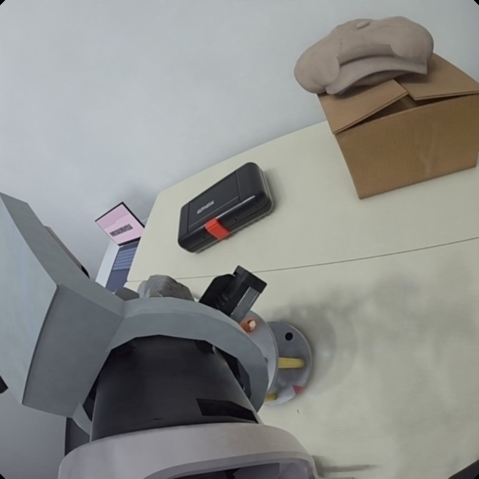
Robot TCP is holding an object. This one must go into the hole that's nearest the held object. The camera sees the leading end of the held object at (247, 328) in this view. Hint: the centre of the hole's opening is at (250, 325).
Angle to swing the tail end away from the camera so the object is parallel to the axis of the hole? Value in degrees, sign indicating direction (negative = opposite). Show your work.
If it were straight, the object would be seen about 35° from end-on
It's seen about 35° from end-on
Its tail end leans 35 - 35 = 0°
So: 0
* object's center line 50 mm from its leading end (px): (218, 319)
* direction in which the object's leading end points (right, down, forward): [0.57, 0.46, 0.68]
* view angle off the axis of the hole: 35°
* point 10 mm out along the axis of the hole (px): (245, 323)
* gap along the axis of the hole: 1.4 mm
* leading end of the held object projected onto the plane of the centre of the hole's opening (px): (248, 328)
